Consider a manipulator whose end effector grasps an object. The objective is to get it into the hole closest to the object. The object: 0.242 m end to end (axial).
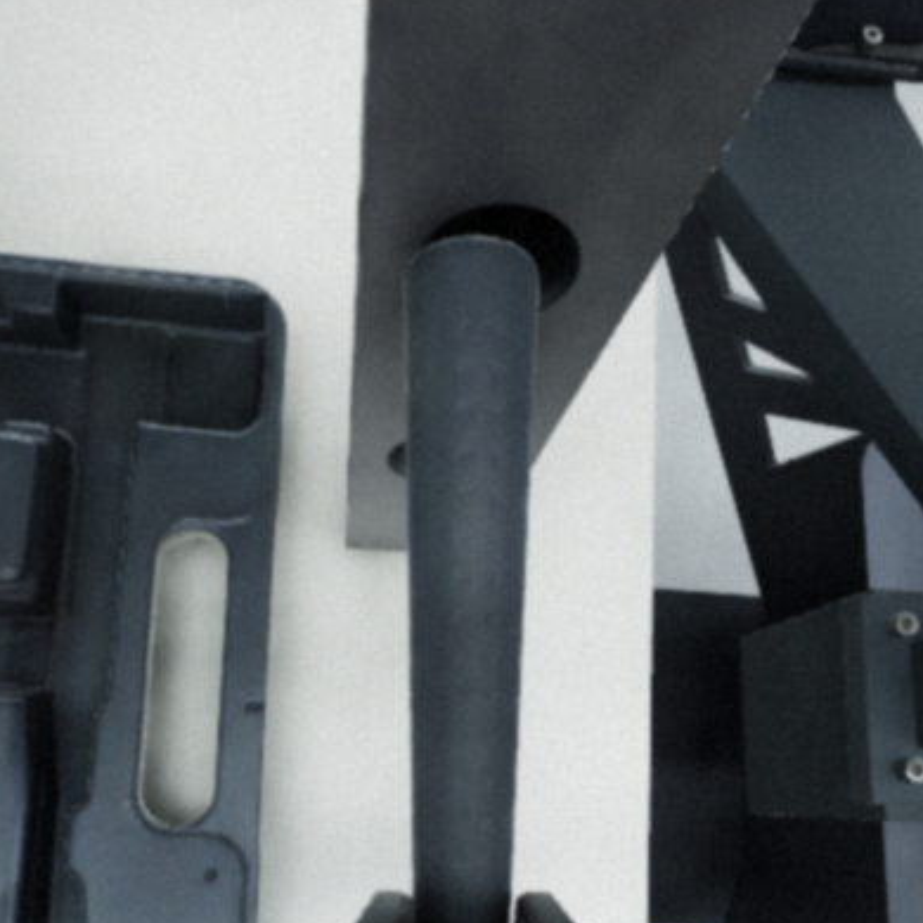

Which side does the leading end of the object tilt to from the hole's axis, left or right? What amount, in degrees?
Right, 1°
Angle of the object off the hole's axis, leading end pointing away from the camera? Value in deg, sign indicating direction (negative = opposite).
-10
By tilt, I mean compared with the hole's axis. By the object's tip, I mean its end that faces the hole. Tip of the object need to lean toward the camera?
No
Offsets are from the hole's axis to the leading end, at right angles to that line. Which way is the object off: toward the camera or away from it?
Toward the camera, 2.9 mm.
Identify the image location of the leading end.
(471, 270)
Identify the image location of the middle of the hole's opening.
(498, 270)
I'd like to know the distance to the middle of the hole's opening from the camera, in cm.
14.1 cm
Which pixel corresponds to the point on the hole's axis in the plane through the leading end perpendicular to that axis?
(498, 281)
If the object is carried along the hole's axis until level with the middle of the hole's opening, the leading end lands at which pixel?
(471, 259)
